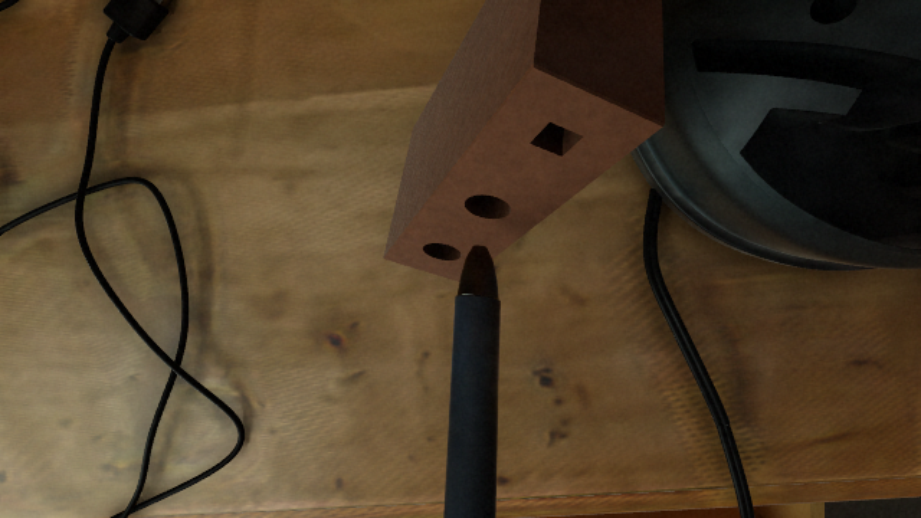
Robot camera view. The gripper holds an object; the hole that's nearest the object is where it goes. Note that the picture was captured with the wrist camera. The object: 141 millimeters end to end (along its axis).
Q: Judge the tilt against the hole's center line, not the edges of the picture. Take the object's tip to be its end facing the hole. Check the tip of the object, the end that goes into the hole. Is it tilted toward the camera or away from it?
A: Toward the camera

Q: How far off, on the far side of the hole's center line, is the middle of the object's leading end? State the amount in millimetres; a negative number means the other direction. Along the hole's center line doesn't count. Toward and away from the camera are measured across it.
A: 2

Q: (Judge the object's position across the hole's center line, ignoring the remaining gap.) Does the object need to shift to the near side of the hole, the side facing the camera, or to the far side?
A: near

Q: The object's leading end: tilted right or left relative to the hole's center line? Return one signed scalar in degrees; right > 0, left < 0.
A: -6
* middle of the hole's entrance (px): (487, 207)
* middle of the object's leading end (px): (479, 246)
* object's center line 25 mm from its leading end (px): (475, 356)
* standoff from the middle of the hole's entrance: 9 mm
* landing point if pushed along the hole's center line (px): (484, 212)
